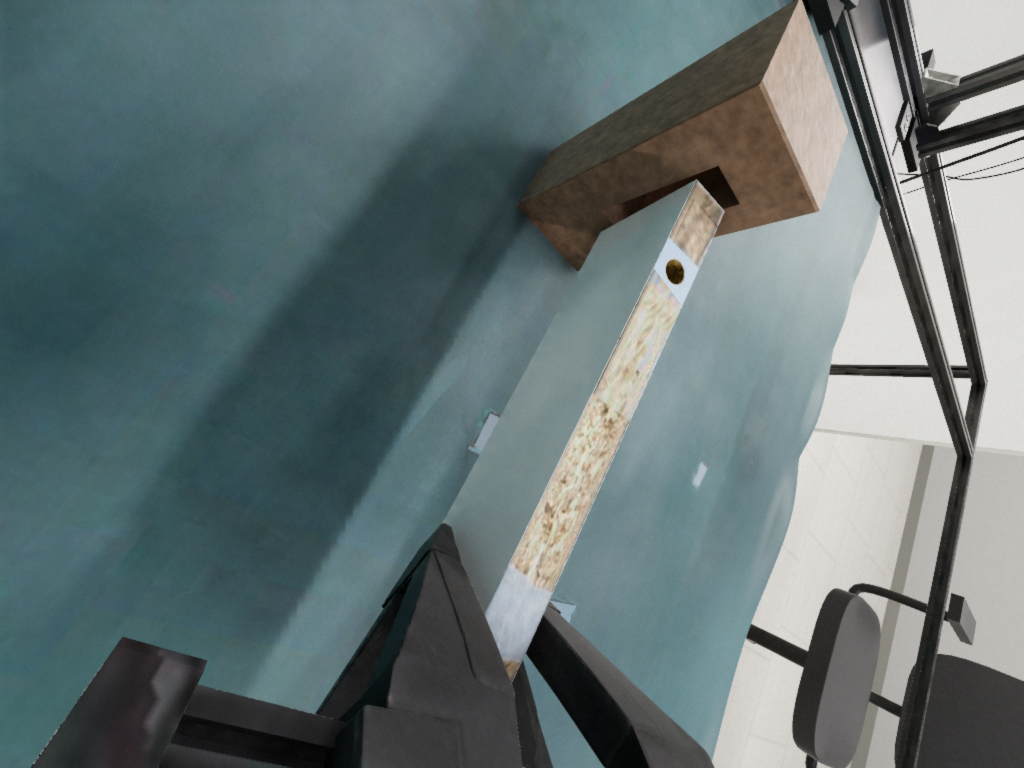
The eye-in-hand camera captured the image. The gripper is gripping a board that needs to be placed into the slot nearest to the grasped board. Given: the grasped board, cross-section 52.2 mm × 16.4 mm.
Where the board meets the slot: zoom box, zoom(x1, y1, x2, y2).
zoom(330, 80, 930, 680)
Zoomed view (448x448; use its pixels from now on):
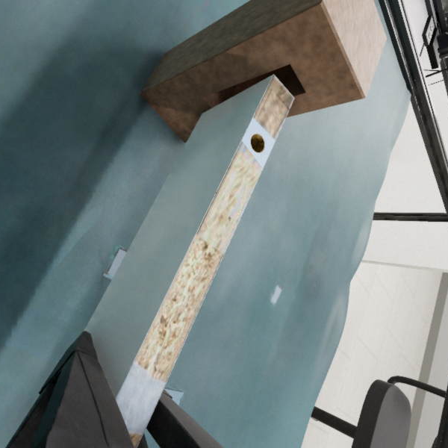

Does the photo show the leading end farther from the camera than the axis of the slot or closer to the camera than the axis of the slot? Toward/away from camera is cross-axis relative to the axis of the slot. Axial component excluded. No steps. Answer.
farther

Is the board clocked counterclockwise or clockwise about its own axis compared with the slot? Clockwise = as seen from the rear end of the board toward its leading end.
counterclockwise

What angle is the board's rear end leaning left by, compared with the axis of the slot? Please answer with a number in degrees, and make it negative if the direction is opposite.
0.3

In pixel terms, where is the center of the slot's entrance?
[249, 95]

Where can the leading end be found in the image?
[243, 106]

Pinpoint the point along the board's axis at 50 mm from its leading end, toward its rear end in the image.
[205, 181]

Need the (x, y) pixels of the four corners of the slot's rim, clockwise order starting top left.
[203, 97], [290, 64], [306, 92], [219, 118]

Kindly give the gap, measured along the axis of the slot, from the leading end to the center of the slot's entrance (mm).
6.9 mm

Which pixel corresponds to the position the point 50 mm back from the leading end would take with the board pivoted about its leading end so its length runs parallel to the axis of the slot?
[205, 181]

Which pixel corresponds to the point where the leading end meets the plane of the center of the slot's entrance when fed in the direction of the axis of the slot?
[247, 97]
